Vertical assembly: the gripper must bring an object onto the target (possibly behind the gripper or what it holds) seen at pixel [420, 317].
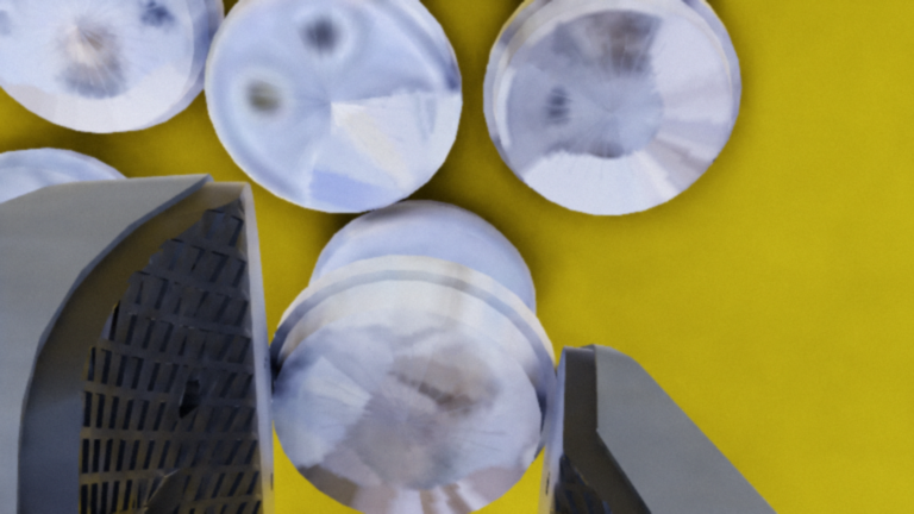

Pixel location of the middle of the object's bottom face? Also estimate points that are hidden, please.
(413, 375)
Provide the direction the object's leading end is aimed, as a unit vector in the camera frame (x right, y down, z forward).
[0.07, -0.51, 0.86]
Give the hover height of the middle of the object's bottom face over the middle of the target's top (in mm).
22.0
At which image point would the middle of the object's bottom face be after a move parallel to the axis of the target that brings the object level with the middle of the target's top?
(434, 249)
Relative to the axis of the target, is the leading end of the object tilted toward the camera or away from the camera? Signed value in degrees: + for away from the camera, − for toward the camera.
+1
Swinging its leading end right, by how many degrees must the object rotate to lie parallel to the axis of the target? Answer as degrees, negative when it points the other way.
0
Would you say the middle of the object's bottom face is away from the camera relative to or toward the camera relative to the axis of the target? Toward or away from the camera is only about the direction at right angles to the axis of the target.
Toward
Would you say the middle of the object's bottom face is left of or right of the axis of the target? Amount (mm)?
0.3 mm right
